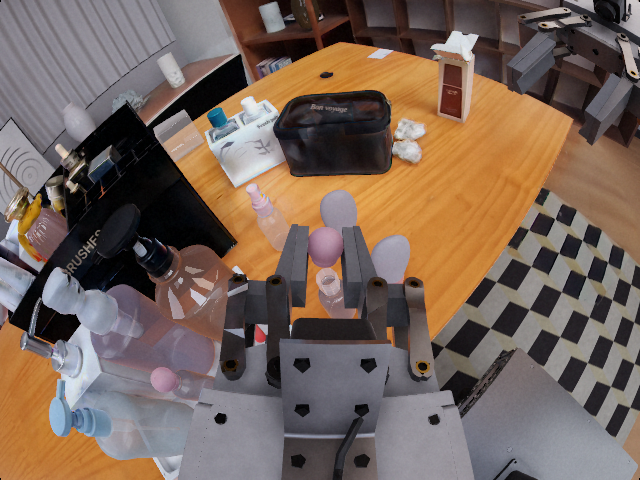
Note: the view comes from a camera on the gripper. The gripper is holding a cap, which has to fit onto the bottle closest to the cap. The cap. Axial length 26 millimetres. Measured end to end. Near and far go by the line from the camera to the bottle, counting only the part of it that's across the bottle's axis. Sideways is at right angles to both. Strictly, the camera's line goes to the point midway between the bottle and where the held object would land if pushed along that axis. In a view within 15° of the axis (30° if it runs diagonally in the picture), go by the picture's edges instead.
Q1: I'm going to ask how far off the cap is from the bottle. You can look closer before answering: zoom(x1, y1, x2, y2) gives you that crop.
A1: zoom(270, 200, 370, 300)
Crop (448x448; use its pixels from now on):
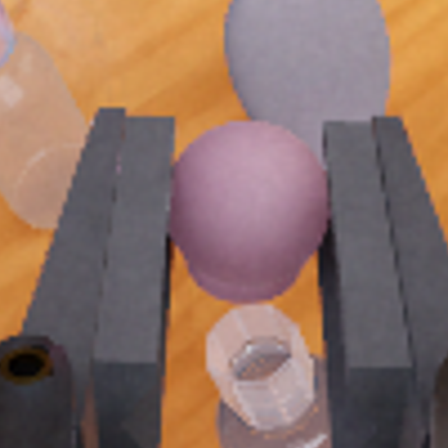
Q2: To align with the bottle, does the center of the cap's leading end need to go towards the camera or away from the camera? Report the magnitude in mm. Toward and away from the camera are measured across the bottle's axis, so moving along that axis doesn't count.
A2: away, 4.3 mm
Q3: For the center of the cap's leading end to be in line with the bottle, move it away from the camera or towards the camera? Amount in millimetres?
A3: away, 4.3 mm
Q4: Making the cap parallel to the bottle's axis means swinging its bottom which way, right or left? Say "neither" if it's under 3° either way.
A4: right
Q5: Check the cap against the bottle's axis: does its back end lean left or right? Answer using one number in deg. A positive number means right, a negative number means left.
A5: 16
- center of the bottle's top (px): [250, 344]
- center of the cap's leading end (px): [244, 256]
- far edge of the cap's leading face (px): [222, 212]
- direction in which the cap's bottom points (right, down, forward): [-0.03, 0.66, 0.75]
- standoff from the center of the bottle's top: 36.6 mm
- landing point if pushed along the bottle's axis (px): [285, 350]
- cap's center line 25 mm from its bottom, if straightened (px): [207, 172]
